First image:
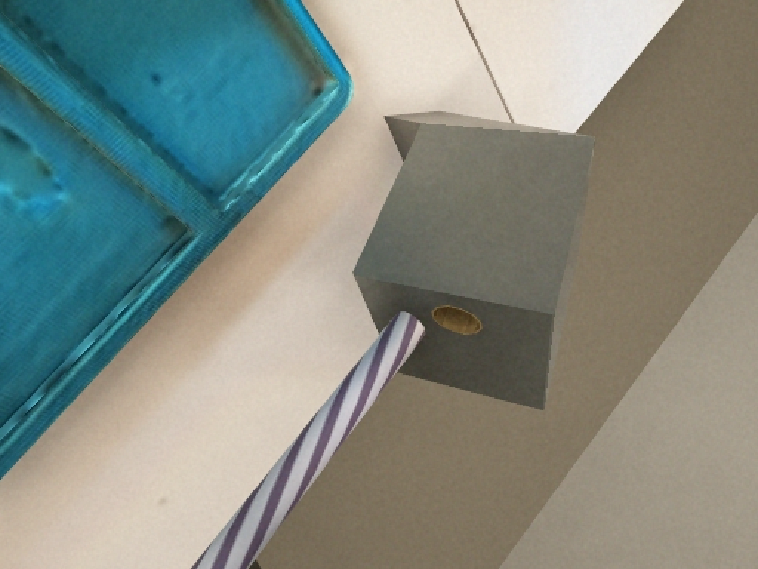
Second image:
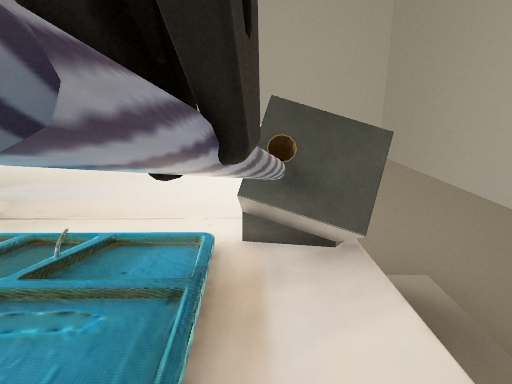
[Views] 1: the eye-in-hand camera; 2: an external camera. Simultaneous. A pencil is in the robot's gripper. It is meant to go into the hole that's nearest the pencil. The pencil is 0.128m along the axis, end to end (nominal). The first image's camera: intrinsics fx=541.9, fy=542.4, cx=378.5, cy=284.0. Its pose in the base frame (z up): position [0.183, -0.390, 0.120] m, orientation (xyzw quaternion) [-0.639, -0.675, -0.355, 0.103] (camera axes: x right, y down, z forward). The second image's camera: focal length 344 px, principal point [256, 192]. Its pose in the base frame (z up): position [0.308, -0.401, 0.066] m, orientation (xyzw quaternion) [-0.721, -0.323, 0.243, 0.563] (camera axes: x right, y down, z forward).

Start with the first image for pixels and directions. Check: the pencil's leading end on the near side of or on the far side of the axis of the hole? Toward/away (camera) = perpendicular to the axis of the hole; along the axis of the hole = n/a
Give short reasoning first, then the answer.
The first image: leading end at [411, 323], hole at [456, 320]
The second image: leading end at [274, 169], hole at [281, 148]
Let g be the gap along the axis, d the offset away from the first image's camera, and s the offset to the right in the first image
s ≈ -8.5 mm
In the first image it looks 3.5 mm out along the axis: 0.89 g + 0.46 d + 0.02 s = 3.5
In the second image it looks -0.7 mm across the axis (right is positive): 0.93 d + 0.36 s = -0.7
Solving: g = 2.8 mm, d = 2.5 mm
Final answer: Far side
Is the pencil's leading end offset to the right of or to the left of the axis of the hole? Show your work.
Leading end at [411, 323], hole at [456, 320]
Gap along the axis ≈ 2.8 mm
Pushed straight in, it lands at [415, 311]
Its miss has a component of 41.2 px left
Scale that way ≈ 4.83 px/mm
Offset = 41.2 / 4.83 = 8.5 mm
Final answer: Left
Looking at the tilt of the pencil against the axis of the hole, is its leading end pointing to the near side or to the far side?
Far side
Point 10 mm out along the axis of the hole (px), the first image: [442, 363]
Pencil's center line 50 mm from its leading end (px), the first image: [245, 534]
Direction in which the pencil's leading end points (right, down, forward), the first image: [0.58, -0.68, 0.45]
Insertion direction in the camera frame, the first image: [0.35, -0.81, 0.47]
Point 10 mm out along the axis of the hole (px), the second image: [283, 139]
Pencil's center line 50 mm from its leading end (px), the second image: [244, 160]
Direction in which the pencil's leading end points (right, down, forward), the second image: [0.18, -0.03, 0.98]
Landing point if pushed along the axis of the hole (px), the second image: [274, 171]
